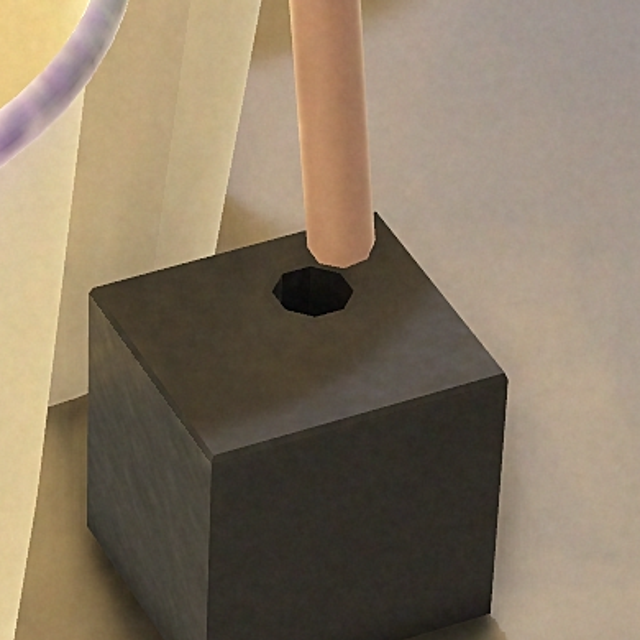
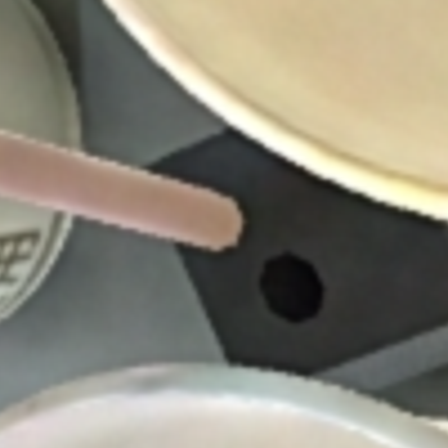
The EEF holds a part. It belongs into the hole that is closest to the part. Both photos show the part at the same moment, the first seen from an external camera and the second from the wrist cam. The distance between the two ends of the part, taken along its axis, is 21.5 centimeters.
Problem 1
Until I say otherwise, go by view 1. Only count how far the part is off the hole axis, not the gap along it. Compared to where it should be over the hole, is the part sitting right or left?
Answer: right
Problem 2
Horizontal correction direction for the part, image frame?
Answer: left
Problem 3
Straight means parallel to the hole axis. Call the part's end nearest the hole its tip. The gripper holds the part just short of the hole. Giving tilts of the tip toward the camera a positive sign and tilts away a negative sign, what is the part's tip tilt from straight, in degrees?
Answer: -8°
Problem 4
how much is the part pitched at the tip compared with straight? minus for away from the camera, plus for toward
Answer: -8°
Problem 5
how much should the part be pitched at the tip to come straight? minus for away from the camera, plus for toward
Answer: +8°
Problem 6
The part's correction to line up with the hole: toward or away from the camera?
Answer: Away
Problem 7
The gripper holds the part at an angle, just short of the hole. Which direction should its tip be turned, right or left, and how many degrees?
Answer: Left, 5 degrees
